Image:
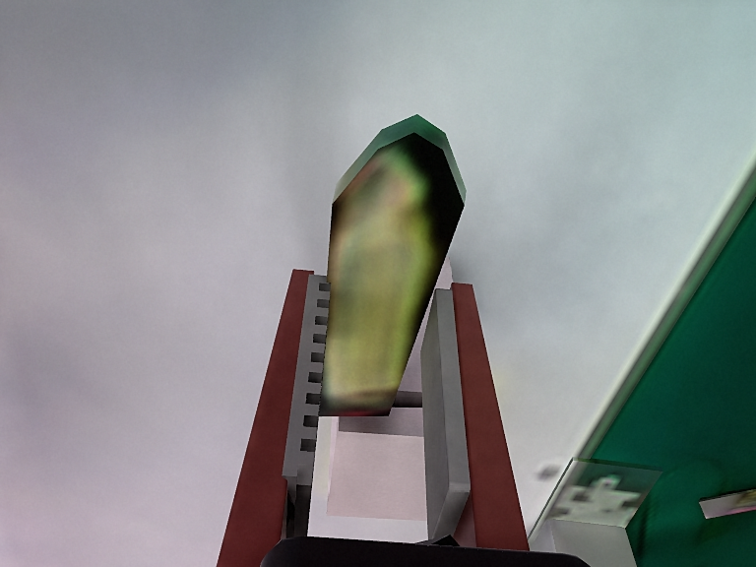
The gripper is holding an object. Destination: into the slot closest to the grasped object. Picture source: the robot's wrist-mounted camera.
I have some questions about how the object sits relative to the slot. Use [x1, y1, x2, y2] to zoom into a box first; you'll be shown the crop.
[240, 150, 590, 500]
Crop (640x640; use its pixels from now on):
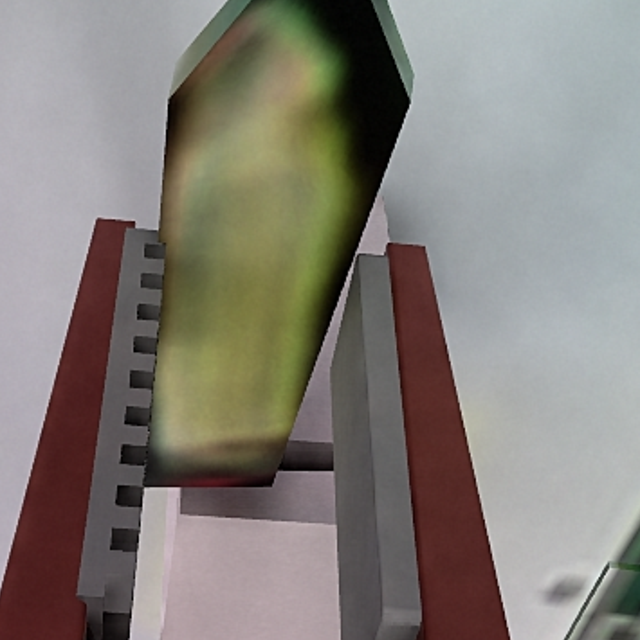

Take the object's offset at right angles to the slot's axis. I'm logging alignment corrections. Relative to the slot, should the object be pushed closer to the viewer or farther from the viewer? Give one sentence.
It should be pushed farther from the viewer.

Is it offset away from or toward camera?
Toward

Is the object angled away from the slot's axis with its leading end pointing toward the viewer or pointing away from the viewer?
away

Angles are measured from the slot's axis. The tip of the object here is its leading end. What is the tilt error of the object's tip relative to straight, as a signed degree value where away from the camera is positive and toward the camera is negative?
+16.7°

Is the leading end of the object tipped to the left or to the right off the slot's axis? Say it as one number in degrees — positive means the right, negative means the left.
-1.9
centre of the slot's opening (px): (306, 457)
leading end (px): (208, 476)
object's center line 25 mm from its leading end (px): (223, 394)
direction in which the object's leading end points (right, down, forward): [-0.10, 0.55, 0.83]
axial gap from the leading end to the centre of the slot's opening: 1.4 mm
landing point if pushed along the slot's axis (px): (207, 483)
